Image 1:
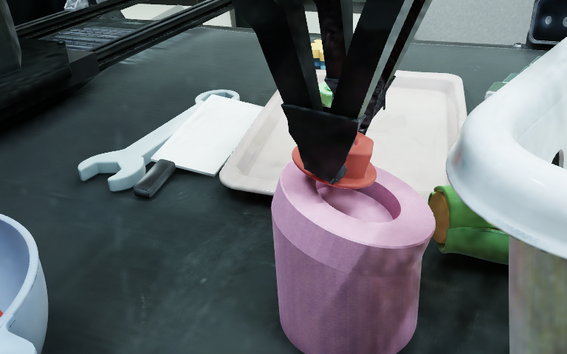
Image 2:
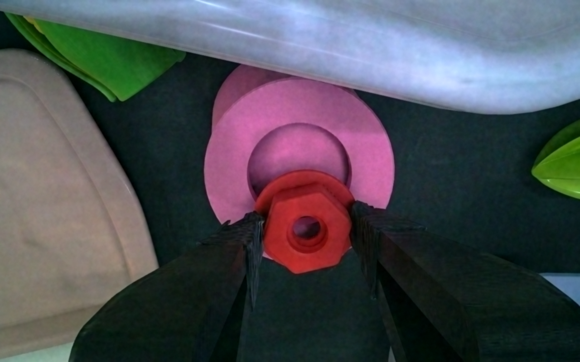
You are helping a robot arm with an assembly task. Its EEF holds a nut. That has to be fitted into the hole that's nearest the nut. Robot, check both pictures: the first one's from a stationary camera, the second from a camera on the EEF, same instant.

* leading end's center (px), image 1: (333, 166)
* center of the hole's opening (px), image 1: (358, 195)
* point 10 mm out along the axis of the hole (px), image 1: (366, 174)
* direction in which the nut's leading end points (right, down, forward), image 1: [-0.23, 0.85, 0.48]
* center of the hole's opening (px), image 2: (299, 175)
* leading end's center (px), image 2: (305, 219)
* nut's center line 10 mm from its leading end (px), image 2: (306, 230)
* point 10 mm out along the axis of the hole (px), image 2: (300, 182)
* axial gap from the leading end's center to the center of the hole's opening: 8 mm
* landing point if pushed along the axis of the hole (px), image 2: (304, 212)
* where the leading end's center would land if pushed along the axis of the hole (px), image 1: (327, 183)

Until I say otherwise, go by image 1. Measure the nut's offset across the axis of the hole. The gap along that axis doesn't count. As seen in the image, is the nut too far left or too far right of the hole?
Too far left

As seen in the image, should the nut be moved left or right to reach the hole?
Right

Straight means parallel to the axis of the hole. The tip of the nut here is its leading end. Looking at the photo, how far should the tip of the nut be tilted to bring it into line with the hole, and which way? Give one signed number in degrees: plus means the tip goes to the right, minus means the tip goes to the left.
-1.5°

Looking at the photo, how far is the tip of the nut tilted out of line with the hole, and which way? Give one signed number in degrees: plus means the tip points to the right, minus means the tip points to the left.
1.5°
